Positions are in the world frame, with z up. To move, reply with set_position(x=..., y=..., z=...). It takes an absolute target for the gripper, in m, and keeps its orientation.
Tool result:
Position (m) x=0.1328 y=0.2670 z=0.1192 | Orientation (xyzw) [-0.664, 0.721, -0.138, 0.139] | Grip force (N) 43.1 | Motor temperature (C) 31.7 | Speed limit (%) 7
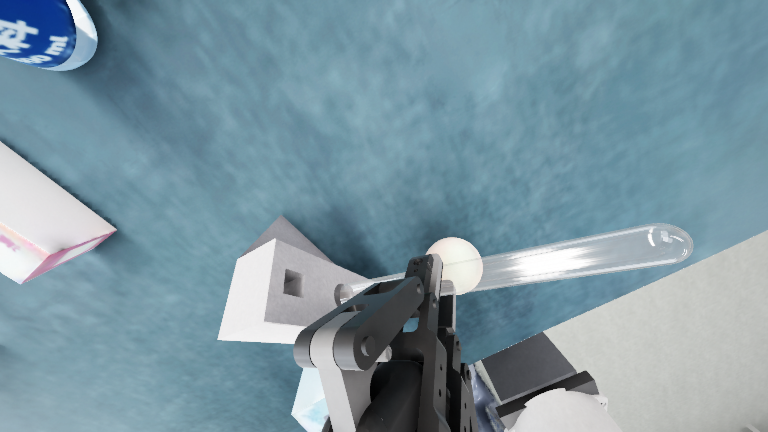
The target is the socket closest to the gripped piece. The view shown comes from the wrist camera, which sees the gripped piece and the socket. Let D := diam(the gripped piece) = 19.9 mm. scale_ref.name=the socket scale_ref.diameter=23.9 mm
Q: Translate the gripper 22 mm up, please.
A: set_position(x=0.1328, y=0.2670, z=0.1412)
